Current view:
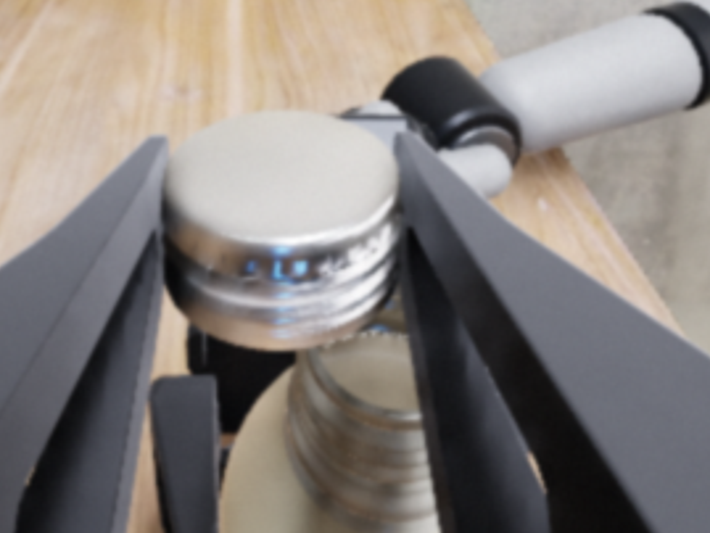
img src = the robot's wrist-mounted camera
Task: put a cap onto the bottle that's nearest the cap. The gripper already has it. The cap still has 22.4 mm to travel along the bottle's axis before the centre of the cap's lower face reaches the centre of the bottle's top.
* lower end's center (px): x=282, y=254
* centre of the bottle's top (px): x=393, y=329
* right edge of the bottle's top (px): x=485, y=339
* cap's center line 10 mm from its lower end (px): x=282, y=202
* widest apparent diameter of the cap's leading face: 238 px
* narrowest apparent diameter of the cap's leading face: 164 px
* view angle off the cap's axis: 51.0°
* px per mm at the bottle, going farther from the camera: 4.8
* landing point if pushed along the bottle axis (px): x=280, y=348
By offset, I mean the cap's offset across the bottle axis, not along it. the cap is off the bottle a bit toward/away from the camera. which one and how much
toward, 6.1 mm
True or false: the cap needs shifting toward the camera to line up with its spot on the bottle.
False
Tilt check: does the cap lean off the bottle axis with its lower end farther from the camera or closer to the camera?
closer
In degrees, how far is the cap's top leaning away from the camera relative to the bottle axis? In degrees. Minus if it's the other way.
7.6
